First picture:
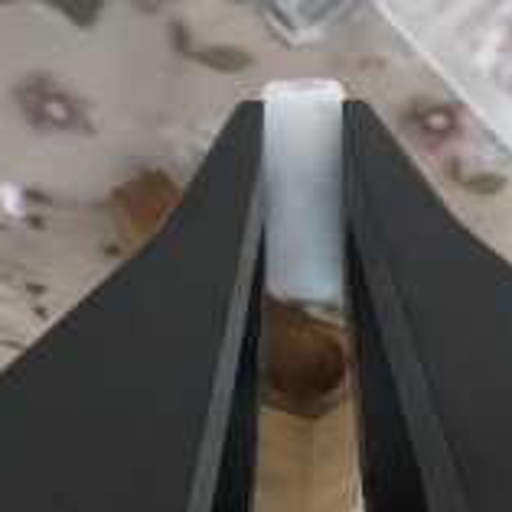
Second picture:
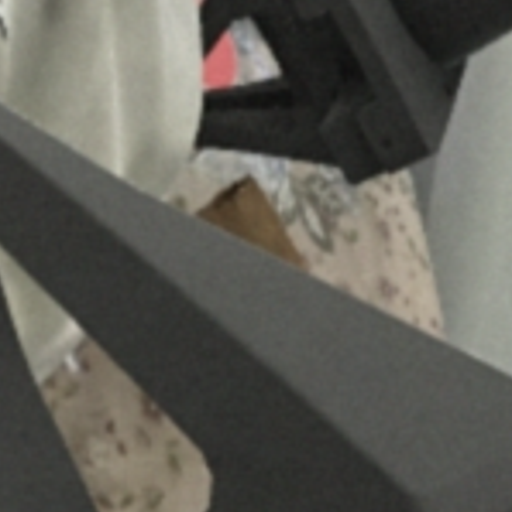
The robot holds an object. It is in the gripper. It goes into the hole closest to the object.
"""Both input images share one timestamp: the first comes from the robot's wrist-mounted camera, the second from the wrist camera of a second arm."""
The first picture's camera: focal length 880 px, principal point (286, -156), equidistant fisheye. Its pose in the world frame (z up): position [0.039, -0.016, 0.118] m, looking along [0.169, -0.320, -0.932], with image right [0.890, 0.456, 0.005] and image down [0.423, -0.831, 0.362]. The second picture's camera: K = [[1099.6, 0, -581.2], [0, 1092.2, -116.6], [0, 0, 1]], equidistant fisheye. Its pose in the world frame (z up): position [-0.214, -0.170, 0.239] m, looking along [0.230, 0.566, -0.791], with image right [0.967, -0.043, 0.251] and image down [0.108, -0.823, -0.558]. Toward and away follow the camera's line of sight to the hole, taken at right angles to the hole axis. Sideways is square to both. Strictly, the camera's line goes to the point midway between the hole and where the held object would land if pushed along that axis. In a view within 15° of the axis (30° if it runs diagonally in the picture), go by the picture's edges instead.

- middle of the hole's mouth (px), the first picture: (304, 363)
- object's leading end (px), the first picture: (304, 291)
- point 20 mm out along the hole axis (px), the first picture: (307, 277)
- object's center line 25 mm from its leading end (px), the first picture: (302, 109)
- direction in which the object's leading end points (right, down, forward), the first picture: [0.01, 1.00, -0.09]
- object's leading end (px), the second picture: (201, 150)
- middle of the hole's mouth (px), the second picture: (228, 193)
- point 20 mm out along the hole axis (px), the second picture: (197, 141)
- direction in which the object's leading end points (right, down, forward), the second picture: [0.55, 0.45, -0.71]
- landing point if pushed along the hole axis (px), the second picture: (227, 194)
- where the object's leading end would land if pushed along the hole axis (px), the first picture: (302, 362)
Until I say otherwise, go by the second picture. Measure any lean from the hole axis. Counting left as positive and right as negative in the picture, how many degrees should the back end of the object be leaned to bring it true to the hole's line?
-22°
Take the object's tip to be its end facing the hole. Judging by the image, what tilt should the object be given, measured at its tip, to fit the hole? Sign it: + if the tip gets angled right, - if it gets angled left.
-22°
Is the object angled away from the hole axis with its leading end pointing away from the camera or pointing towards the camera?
towards
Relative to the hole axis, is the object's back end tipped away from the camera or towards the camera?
away
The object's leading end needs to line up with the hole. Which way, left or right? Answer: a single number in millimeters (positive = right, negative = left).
0
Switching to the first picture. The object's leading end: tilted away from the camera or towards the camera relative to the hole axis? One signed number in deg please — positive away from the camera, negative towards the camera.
-27
